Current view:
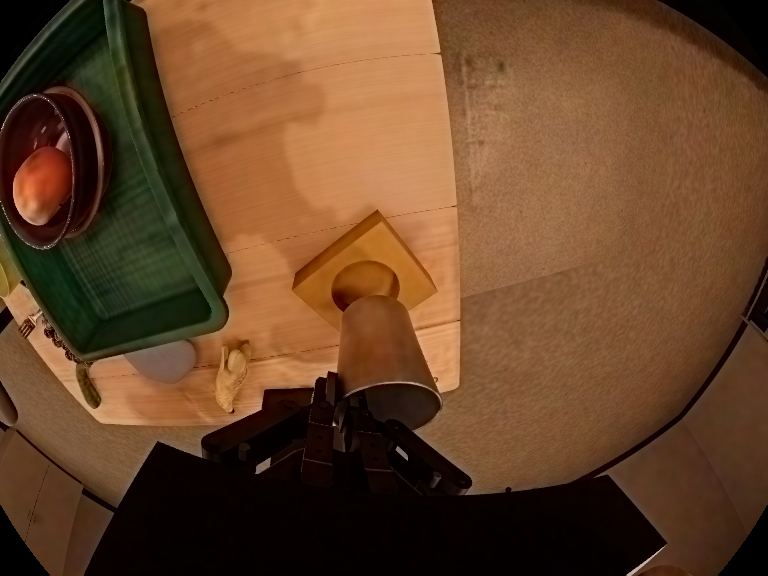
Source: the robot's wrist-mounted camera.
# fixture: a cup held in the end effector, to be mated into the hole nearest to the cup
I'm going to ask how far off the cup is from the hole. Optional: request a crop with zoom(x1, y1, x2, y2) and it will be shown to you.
zoom(280, 230, 510, 460)
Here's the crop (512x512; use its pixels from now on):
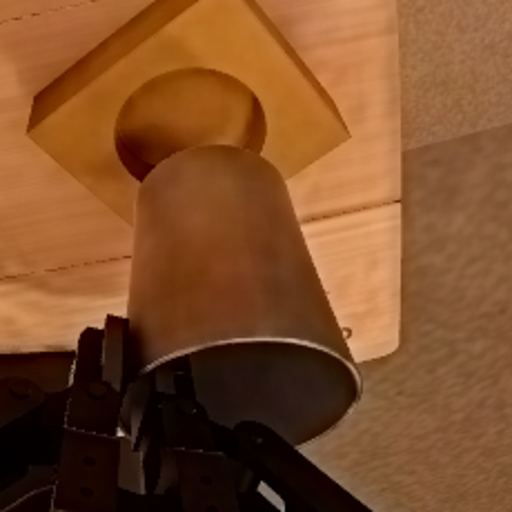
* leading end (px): [211, 202]
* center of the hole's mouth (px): [190, 135]
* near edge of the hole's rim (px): [180, 68]
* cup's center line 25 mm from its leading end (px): [217, 247]
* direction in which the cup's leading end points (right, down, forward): [-0.11, -0.58, 0.81]
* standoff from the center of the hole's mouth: 36.9 mm
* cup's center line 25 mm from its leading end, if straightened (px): [218, 245]
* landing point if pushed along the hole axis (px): [202, 149]
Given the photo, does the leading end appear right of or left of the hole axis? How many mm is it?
4.1 mm right
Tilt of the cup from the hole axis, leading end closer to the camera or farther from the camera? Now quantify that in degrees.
2° closer
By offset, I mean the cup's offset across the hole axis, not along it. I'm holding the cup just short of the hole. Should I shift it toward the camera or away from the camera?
I should shift it toward the camera.
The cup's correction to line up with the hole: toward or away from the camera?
Toward
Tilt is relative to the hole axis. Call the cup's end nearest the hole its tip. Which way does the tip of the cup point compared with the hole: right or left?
Right
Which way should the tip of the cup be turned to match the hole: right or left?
Left
